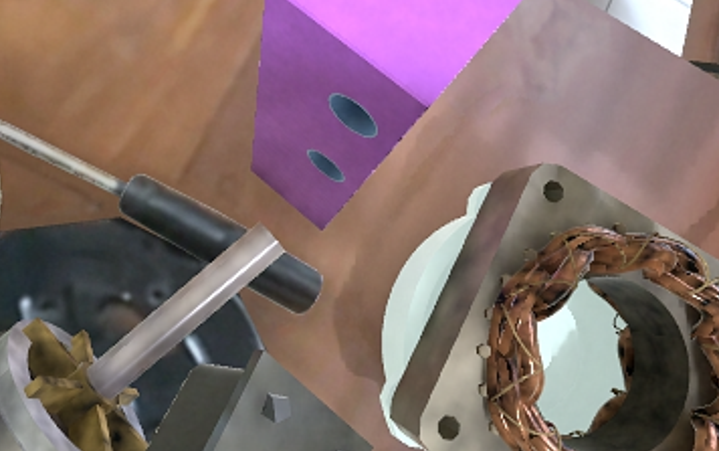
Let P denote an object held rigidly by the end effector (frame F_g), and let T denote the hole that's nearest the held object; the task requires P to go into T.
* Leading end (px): [272, 236]
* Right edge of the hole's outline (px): [342, 180]
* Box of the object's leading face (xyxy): [260, 221, 285, 251]
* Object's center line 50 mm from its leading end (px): [122, 364]
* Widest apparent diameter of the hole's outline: 44 px
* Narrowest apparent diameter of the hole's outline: 14 px
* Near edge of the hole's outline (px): [330, 160]
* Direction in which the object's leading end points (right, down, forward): [0.76, -0.65, 0.01]
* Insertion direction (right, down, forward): [0.67, -0.72, 0.17]
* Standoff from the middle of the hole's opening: 25 mm
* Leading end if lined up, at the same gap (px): [265, 233]
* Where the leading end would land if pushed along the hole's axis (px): [334, 165]
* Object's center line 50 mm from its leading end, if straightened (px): [135, 391]
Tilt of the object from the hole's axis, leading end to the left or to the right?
Right
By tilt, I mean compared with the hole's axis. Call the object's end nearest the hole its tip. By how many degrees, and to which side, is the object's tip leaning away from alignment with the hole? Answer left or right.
8 degrees, right
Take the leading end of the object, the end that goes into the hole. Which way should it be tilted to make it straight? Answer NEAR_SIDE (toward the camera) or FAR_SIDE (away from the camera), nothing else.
FAR_SIDE
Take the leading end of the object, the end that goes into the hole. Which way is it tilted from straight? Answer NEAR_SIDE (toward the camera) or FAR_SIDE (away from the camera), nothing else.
NEAR_SIDE
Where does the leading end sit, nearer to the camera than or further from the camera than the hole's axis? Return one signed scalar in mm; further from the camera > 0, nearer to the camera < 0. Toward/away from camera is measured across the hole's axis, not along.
-5
